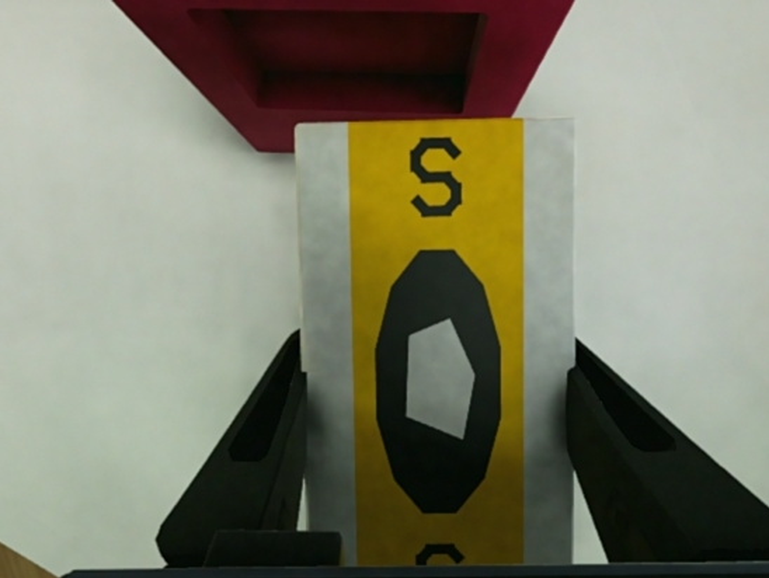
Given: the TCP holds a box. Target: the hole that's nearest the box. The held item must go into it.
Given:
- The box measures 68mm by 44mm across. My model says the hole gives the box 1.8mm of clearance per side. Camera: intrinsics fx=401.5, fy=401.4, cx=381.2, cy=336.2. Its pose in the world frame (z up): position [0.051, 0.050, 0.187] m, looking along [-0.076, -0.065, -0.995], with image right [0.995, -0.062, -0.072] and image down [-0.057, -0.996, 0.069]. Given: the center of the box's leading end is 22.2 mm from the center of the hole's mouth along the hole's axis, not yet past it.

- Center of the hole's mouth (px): [348, 71]
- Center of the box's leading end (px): [426, 154]
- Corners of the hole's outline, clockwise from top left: [183, 8], [489, 12], [461, 114], [258, 108]
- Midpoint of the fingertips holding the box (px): [427, 337]
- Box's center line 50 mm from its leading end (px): [428, 324]
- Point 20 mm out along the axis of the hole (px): [344, 142]
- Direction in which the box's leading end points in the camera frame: [-0.02, -1.00, -0.05]
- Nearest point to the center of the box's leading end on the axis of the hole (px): [344, 149]
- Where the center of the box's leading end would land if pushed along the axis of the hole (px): [431, 75]

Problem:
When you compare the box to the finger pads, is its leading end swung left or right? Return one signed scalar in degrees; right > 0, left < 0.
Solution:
0.1

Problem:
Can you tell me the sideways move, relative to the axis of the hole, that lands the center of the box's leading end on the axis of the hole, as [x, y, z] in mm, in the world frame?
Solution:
[-24.0, 2.9, 1.4]

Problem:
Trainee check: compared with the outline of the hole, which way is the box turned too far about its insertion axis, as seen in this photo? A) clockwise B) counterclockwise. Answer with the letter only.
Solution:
A

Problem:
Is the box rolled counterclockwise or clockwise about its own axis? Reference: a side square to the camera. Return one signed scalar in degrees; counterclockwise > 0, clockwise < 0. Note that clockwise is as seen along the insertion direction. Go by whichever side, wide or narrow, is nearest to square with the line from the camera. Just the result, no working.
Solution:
-5.8

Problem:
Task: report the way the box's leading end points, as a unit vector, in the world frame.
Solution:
[0.04, 1.00, -0.02]

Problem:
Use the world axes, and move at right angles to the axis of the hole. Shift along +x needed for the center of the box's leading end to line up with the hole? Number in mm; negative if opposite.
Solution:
-24.0

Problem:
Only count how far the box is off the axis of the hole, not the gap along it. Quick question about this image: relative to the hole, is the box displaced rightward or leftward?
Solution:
It's displaced rightward.

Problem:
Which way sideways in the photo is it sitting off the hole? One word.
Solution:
right

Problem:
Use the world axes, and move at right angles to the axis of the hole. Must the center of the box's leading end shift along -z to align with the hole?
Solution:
No

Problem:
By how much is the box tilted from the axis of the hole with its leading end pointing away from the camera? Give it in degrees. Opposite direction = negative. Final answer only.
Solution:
1.3

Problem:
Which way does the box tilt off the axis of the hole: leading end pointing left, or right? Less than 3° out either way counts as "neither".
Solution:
Left

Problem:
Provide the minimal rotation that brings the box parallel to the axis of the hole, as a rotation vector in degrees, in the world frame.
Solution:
[1, 0, -5]
